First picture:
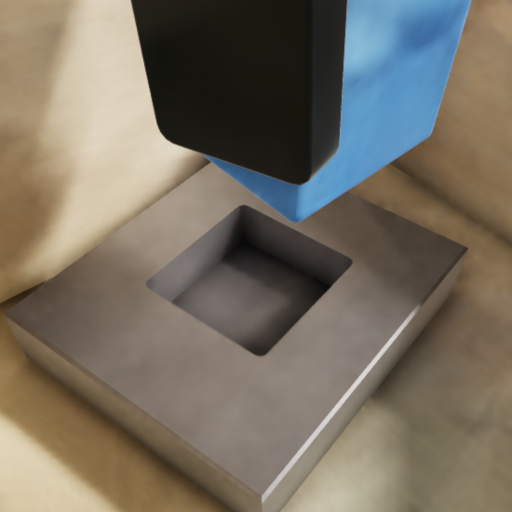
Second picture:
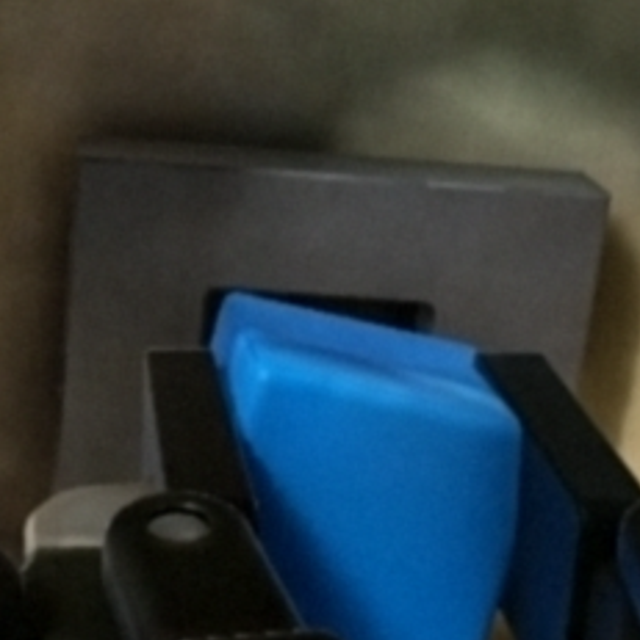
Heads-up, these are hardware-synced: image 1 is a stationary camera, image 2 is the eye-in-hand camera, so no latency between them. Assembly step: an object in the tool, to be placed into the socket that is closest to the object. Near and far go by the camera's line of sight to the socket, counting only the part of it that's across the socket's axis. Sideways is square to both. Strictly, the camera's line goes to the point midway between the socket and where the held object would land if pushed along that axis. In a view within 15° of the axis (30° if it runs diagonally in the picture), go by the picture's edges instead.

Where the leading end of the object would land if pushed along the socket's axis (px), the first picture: [291, 278]
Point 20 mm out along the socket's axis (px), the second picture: [329, 455]
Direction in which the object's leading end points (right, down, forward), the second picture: [-0.03, -0.24, 0.97]
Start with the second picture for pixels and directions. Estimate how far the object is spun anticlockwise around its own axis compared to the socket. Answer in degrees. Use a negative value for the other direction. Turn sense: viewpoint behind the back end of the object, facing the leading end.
-9
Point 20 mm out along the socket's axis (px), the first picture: [248, 186]
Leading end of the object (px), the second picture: [319, 432]
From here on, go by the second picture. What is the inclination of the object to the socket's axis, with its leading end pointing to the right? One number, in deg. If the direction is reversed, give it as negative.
-2
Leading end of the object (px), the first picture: [299, 134]
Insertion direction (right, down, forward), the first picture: [-0.01, 0.59, 0.80]
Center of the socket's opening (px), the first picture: [250, 272]
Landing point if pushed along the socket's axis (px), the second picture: [288, 343]
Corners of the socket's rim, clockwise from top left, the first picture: [142, 284], [242, 203], [355, 261], [261, 359]
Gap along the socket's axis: 30.6 mm
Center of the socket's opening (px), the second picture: [308, 396]
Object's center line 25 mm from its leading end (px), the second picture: [361, 517]
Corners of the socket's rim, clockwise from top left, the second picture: [204, 285], [437, 302], [408, 503], [185, 487]
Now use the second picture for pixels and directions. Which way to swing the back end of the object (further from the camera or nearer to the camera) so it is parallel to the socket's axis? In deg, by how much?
Further, 2°
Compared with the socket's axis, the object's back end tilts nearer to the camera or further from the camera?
Nearer
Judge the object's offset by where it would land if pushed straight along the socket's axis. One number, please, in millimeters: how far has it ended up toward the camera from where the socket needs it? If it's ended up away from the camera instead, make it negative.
+7.9 mm
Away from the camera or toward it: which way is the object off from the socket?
toward
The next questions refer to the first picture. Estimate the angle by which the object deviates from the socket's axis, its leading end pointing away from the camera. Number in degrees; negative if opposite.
3
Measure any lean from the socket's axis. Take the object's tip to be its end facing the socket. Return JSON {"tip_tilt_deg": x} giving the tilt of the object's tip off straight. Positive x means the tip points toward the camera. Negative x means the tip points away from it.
{"tip_tilt_deg": -3}
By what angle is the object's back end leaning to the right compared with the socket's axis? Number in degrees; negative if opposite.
1
